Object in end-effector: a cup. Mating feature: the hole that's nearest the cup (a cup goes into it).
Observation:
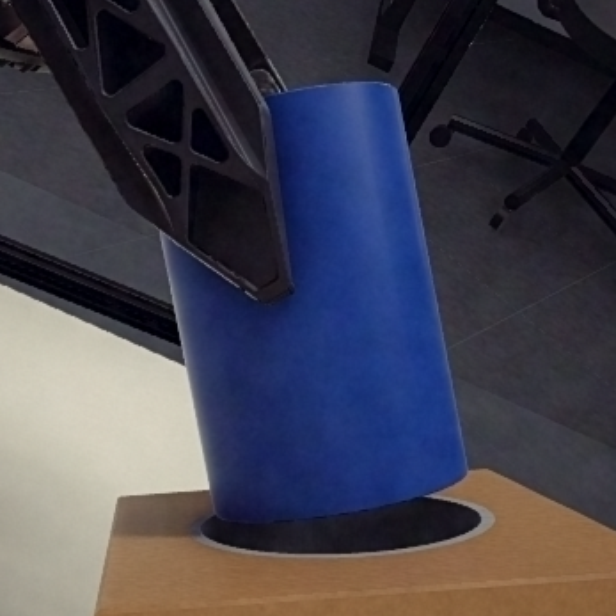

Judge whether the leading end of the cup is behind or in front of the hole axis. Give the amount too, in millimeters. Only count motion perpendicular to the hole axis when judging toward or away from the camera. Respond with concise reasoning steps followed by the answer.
Leading end at (338, 491), hole at (337, 520)
Gap along the axis ≈ 5.1 mm
Pushed straight in, it lands at (339, 516)
Its miss has a component of 3.4 px away from the viewer
Scale that way ≈ 1.08 px/mm
Offset = 3.4 / 1.08 = 3.1 mm
So: 3.1 mm behind
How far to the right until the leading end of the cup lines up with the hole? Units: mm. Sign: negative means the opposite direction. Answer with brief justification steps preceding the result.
Leading end at (338, 491), hole at (337, 520)
Gap along the axis ≈ 5.1 mm
Pushed straight in, it lands at (339, 516)
Its miss has a component of 2.9 px to the right
Scale that way ≈ 5.15 px/mm
Offset = 2.9 / 5.15 = 0.6 mm
So: -0.6
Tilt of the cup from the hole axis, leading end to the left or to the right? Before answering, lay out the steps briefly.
Leading end at (338, 491)
50 mm back along its center line: (291, 243)
If it were straight, that would be at (322, 238)
The difference has a component of 31.2 px to the left
At about 5.18 px/mm, that's 31.2 / 5.18 = 6.0 mm
Its back end leans asin(6.0 / 50) = 7° that way, so its leading end points to the right
So: right
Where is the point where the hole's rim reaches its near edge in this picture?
(339, 554)
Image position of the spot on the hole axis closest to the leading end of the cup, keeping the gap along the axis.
(335, 494)
